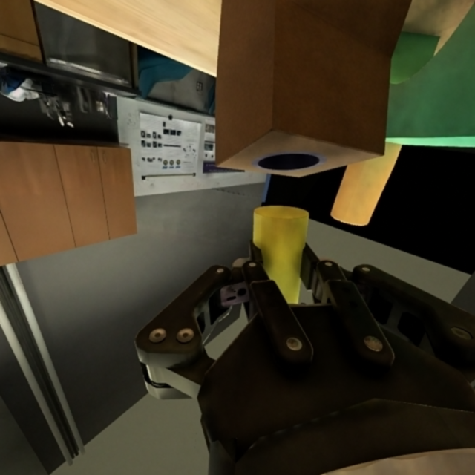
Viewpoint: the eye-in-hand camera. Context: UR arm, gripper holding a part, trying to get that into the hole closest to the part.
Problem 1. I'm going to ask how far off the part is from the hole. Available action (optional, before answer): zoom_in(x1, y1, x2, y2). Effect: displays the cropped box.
zoom_in(160, 110, 390, 340)
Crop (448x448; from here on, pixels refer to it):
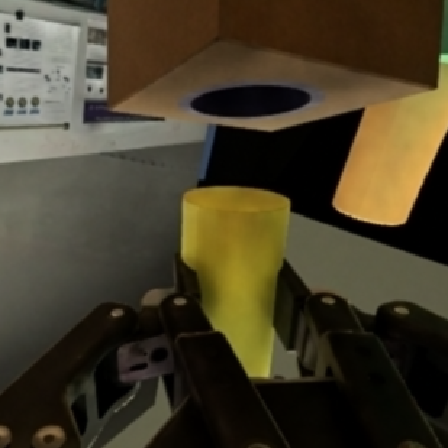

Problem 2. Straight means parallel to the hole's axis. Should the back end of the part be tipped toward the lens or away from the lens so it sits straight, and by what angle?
Toward the lens, 15°

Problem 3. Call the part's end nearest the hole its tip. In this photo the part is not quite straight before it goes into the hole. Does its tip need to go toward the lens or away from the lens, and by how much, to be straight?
Away from the lens, 15°

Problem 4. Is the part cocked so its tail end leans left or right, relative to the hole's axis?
Left

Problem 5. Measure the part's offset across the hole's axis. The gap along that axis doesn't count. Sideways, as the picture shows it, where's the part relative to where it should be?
Too far left

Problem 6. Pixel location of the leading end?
[235, 197]

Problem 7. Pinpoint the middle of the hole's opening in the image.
[248, 103]

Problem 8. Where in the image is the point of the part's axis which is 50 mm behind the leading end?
[225, 318]

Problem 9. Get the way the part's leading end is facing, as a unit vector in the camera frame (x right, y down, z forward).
[0.01, -0.94, -0.35]

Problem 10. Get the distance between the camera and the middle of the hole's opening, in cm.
15.6 cm

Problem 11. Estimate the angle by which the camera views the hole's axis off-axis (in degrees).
76°

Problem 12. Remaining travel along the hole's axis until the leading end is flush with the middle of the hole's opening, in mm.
32.7 mm

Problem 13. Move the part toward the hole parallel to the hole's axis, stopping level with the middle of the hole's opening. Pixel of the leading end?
[237, 104]
